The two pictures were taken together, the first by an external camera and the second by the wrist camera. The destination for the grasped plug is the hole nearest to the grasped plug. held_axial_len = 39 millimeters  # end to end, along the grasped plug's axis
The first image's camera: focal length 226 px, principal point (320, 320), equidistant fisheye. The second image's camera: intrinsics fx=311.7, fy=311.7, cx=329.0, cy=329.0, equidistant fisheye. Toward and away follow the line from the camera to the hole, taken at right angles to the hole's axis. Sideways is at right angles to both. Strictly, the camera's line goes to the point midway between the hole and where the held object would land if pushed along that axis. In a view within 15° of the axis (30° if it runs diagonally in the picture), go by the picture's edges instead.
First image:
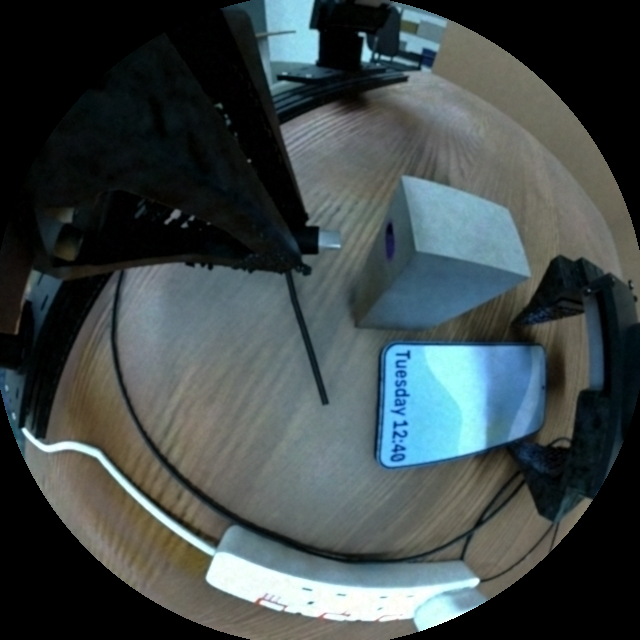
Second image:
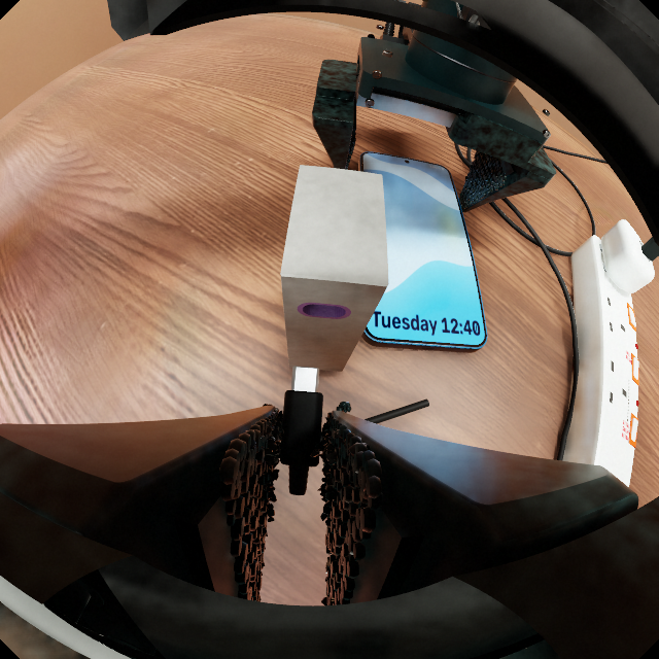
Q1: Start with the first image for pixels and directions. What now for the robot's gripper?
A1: Tilt the grasped plug's tail end 3 degrees up in the image and 4 degrees closer to the camera, pivoting on its leading end. Shift the grasped plug 2 mm up in the image and 9 mm closer to the camera. Then guide it straight in.

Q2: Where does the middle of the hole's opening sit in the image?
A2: (389, 240)

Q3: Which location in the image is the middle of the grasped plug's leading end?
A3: (340, 240)

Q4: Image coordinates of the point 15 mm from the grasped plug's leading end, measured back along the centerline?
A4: (299, 240)

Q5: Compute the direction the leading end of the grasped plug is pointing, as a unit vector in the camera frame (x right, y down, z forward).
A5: [1.00, 0.03, -0.08]

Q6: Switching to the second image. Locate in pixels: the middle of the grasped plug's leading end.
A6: (306, 367)

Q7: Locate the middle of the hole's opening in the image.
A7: (324, 311)

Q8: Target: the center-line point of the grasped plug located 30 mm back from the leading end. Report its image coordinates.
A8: (299, 465)

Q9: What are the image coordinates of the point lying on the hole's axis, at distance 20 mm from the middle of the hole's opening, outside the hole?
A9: (319, 376)

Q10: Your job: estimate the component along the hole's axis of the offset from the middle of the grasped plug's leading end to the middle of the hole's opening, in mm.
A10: 15 mm

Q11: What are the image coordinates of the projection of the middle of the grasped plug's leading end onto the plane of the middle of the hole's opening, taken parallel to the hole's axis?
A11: (310, 321)

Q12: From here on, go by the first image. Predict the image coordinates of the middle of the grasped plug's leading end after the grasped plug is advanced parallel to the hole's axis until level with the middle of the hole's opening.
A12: (381, 244)
